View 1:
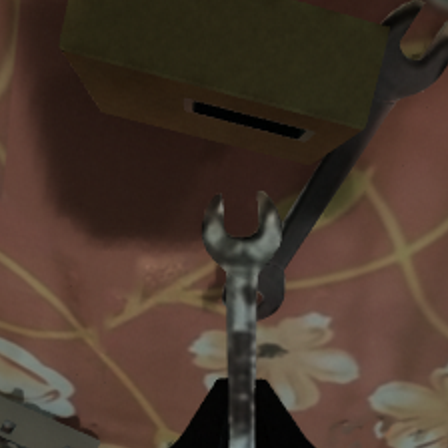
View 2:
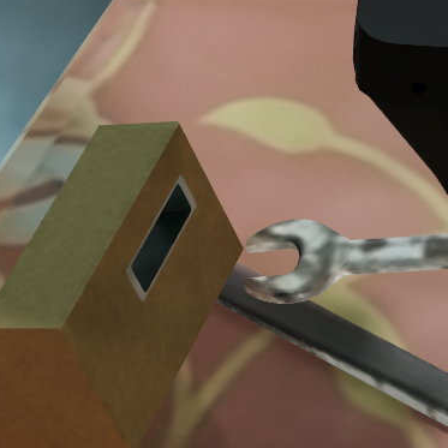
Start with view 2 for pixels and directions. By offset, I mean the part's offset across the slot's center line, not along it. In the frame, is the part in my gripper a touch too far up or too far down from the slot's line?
down

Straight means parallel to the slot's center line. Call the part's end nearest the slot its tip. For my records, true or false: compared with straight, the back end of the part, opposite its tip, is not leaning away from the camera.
False

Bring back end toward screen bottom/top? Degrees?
Toward screen bottom, 2°

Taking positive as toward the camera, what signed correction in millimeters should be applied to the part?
+9.3 mm

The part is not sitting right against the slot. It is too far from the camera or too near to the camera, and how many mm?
Too far from the camera, by 9.3 mm.

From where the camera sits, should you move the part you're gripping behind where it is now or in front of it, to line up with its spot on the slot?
In front
